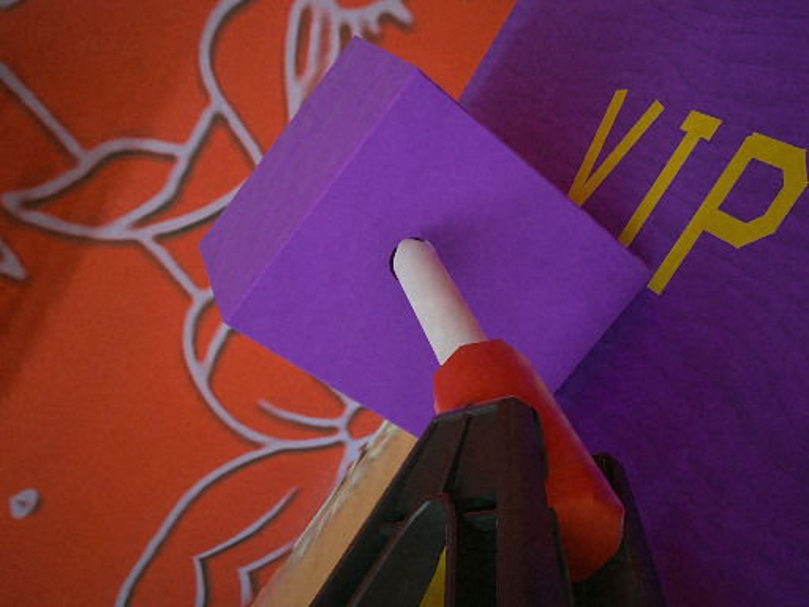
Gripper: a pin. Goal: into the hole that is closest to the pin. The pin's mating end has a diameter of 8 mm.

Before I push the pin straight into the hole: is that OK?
No. Tilt the pin's tail end 4° right and 6° up in the image, pivoting on its leading end. Move the pin 2.8 mm right and 4.9 mm down in the image. Then push it straight in.
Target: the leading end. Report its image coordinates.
(407, 247)
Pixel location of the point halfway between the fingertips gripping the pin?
(529, 445)
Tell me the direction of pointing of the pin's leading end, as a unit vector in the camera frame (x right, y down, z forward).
[-0.23, -0.49, 0.84]
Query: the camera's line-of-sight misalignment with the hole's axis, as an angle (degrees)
28°
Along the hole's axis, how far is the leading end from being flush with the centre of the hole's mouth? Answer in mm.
5.1 mm
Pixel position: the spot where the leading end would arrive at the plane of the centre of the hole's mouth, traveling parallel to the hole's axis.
(399, 238)
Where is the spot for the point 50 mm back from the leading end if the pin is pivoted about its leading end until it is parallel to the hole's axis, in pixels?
(518, 369)
